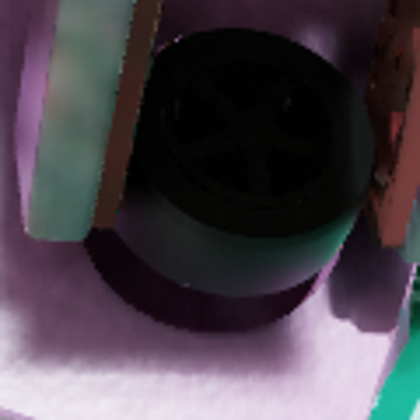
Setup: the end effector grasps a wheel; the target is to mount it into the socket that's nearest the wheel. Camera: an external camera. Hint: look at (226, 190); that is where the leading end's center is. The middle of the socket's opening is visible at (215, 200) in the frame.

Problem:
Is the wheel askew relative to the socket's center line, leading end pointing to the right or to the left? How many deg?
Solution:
0.0°
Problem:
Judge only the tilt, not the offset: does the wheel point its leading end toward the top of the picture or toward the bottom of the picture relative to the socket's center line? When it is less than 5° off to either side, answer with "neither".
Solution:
down
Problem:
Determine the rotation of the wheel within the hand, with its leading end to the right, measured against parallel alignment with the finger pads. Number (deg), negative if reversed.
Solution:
0.2
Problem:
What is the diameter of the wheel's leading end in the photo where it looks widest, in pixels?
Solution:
259
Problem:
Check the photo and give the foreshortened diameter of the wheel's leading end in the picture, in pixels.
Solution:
211
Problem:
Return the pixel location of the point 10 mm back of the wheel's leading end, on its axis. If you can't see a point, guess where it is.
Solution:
(250, 136)
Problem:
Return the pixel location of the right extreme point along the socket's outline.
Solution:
(348, 215)
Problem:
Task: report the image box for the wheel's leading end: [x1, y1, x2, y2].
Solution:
[97, 84, 349, 302]
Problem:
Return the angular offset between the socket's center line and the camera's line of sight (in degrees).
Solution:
18.3
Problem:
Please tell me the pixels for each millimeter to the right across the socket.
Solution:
10.4
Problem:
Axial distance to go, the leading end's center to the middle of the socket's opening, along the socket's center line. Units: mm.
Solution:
3.7 mm
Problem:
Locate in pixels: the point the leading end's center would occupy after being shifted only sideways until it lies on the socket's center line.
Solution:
(223, 191)
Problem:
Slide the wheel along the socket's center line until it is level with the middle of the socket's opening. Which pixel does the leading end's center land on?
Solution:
(218, 199)
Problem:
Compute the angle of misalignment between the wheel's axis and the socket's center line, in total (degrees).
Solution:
16.4
